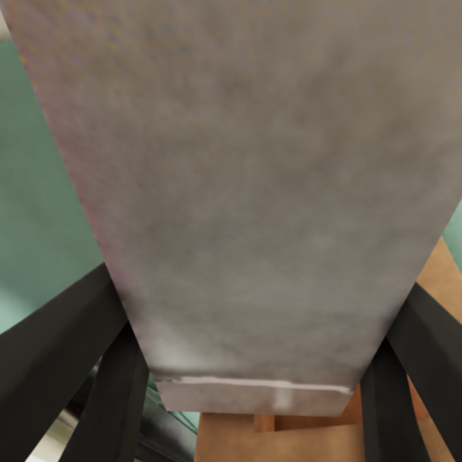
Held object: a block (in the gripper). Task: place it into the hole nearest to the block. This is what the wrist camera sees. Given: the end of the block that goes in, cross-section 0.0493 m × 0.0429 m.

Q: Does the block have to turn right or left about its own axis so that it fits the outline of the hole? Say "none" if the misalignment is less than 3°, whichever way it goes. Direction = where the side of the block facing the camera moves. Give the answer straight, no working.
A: none
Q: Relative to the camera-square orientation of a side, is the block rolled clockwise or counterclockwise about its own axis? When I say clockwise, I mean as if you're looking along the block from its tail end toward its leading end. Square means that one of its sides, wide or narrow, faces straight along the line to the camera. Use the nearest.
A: Clockwise
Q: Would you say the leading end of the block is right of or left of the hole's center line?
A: Left
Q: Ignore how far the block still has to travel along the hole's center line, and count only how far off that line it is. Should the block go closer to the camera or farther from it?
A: Closer
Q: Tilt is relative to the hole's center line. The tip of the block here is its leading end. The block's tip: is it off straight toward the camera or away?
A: Away, by 4°.
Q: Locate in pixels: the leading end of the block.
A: (257,350)
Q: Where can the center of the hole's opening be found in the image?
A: (331,359)
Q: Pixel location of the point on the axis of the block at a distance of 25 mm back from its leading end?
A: (257,297)
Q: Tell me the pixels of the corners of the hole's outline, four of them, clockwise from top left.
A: (256,318), (396,297), (435,417), (253,433)
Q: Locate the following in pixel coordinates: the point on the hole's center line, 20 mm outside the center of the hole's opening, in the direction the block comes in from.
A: (325,321)
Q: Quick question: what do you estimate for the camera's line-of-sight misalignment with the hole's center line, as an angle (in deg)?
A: 32°
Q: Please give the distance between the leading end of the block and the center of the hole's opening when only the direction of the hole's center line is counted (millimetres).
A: 7.3 mm
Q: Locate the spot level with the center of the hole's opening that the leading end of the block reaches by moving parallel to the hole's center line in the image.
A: (262,362)
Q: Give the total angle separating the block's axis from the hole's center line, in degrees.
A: 14°
